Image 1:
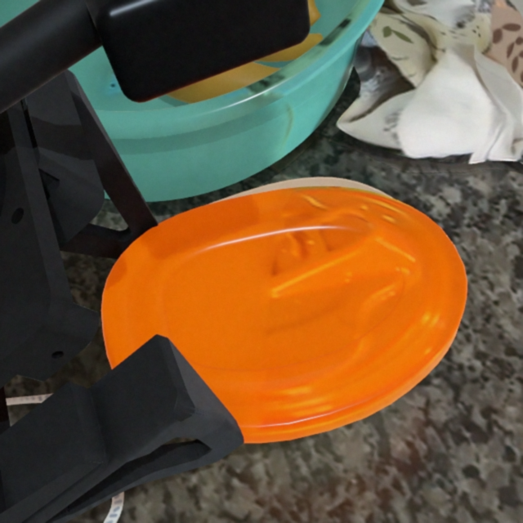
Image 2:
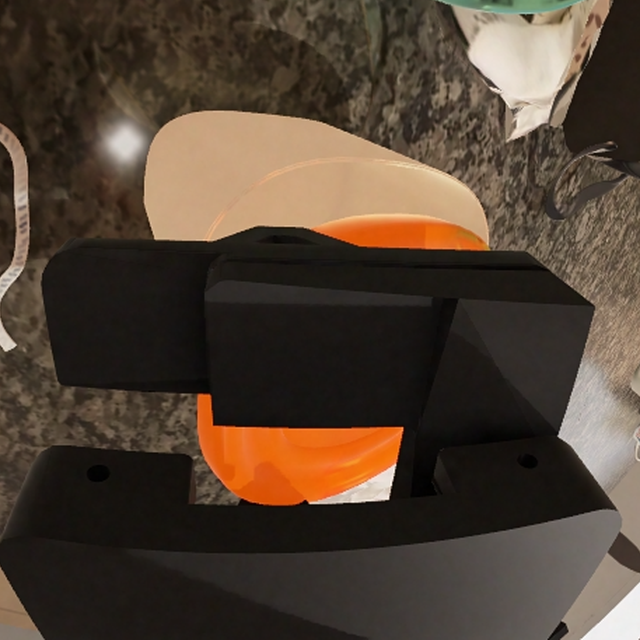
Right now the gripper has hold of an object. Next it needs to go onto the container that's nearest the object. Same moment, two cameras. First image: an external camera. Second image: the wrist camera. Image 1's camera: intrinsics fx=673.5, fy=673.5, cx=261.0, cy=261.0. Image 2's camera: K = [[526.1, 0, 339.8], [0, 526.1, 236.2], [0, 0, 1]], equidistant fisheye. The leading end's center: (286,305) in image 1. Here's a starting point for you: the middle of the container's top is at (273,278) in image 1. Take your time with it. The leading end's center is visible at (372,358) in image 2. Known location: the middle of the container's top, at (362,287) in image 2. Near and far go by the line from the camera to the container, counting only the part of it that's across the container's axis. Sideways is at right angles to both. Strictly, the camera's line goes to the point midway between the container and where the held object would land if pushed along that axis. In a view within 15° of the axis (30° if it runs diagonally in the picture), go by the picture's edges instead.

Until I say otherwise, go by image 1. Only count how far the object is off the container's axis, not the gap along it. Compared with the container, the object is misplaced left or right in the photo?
Right
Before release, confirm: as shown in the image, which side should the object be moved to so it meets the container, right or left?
Left
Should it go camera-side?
No.
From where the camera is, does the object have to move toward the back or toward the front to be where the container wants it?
back
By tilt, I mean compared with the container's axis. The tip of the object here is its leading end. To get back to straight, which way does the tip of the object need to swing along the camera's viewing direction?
Away from the camera
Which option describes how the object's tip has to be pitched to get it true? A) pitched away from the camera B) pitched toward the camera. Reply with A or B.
A
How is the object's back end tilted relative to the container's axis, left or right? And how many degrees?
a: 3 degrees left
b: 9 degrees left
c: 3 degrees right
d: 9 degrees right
d
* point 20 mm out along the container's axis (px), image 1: (266,254)
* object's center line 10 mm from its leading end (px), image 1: (286,289)
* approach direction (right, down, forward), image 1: [0.16, 0.46, 0.87]
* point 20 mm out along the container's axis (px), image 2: (397,319)
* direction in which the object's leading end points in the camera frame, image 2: [-0.66, -0.30, 0.69]
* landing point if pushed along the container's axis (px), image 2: (350,335)
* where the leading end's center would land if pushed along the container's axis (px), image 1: (291,320)
